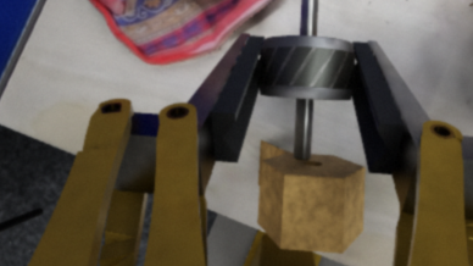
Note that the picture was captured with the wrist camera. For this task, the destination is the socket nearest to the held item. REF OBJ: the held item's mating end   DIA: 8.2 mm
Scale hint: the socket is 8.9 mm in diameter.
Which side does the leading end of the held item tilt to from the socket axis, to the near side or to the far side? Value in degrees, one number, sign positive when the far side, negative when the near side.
0

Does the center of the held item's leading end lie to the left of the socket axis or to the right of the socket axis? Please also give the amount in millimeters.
5.2 mm left

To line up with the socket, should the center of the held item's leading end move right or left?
Right

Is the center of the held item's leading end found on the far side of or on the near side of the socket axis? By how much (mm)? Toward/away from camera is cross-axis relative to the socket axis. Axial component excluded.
Hard to tell from this view: somewhere between 8.0 mm to the near side and 3.0 mm to the far side. A closer look or another angle would help.

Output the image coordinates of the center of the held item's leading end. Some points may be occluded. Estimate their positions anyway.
(302, 158)

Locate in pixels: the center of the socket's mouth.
(312, 163)

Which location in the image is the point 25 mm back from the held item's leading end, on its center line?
(304, 104)

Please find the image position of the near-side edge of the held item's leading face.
(301, 160)

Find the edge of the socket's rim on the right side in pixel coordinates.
(322, 164)

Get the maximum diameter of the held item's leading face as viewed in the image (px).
18

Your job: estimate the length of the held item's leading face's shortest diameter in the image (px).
4

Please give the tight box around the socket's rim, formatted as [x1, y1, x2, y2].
[303, 161, 322, 165]

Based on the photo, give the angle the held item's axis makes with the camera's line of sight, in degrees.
77

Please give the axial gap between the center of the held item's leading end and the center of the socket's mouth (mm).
2.9

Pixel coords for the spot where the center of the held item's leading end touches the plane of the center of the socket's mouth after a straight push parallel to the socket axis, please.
(301, 164)
